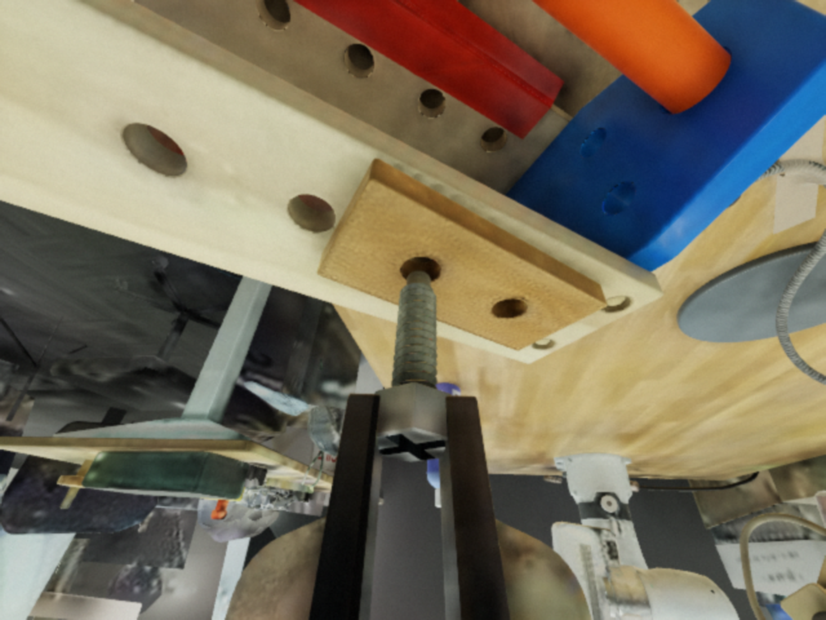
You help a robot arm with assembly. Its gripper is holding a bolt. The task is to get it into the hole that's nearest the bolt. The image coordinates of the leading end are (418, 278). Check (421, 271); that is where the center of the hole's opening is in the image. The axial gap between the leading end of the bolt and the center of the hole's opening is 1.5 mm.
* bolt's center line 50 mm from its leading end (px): (411, 442)
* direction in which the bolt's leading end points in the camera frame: [0.04, -0.75, 0.66]
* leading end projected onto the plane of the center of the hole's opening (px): (418, 275)
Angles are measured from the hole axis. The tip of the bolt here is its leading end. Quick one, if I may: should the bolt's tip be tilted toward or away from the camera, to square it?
Toward
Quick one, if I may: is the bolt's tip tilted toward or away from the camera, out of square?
Away
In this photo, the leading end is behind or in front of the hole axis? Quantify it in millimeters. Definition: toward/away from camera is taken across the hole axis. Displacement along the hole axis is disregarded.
behind, 1.8 mm
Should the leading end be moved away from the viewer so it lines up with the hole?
no
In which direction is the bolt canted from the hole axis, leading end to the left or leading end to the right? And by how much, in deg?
0°
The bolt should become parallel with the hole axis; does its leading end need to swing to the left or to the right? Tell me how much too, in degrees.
0°
